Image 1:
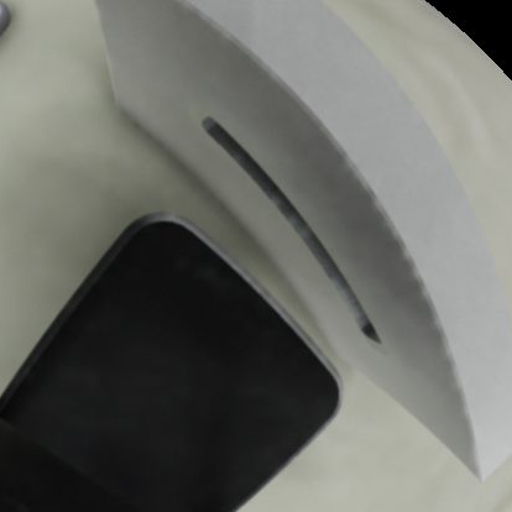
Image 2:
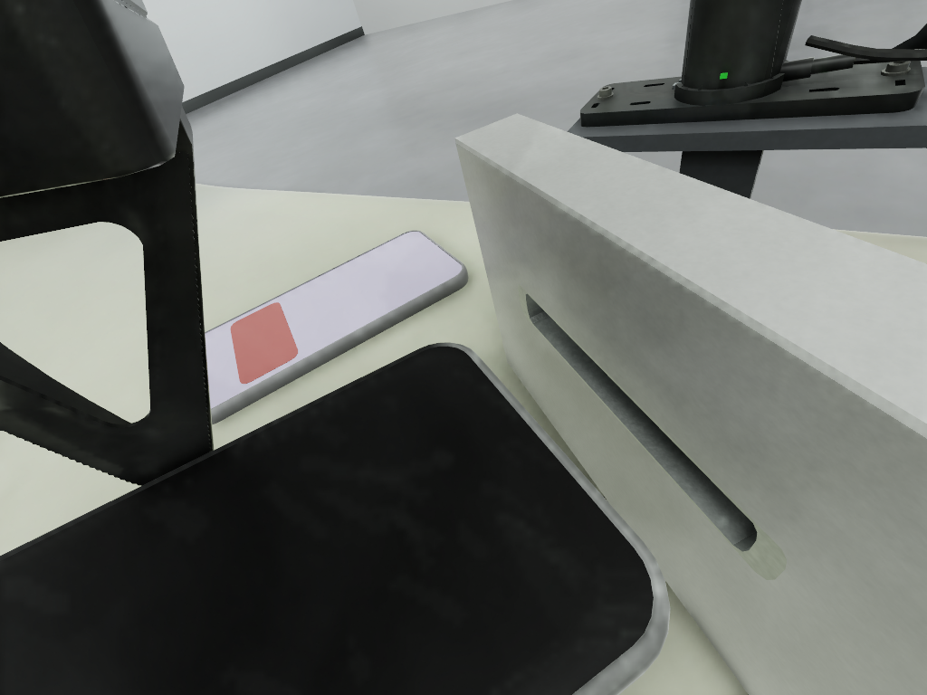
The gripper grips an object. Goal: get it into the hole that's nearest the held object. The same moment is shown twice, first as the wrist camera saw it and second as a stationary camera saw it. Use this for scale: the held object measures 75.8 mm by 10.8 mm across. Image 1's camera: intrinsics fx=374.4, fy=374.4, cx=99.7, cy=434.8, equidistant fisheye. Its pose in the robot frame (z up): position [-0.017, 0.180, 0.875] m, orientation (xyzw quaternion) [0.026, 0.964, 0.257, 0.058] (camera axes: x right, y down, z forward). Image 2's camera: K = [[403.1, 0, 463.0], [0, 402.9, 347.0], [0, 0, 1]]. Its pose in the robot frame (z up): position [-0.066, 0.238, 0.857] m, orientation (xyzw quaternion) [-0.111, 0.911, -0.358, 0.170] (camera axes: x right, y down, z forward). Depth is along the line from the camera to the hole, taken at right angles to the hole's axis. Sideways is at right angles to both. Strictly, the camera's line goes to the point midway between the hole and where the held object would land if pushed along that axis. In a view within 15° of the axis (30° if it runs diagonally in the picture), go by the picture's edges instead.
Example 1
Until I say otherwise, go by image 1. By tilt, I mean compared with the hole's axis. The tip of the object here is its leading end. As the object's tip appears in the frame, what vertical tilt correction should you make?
Tip tilted down
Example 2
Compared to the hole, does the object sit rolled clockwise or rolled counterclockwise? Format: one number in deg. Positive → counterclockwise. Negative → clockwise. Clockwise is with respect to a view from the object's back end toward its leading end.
0
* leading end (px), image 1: (272, 297)
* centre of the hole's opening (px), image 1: (304, 232)
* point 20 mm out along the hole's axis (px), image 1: (251, 278)
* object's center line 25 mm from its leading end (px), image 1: (207, 368)
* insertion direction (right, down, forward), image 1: [0.69, -0.59, -0.42]
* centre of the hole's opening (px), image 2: (606, 390)
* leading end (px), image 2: (543, 436)
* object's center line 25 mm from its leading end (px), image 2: (437, 500)
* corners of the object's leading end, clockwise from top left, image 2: (467, 338), (675, 569), (664, 591), (473, 365)
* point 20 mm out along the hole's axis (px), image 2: (530, 428)
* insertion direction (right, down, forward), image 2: [0.90, -0.42, 0.12]
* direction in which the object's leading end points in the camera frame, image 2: [0.87, -0.44, 0.24]
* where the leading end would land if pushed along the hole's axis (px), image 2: (624, 395)
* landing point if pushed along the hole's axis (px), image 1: (325, 251)
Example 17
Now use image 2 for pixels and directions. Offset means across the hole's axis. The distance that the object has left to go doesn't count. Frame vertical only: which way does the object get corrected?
Toward the top
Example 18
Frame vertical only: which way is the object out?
Toward the bottom
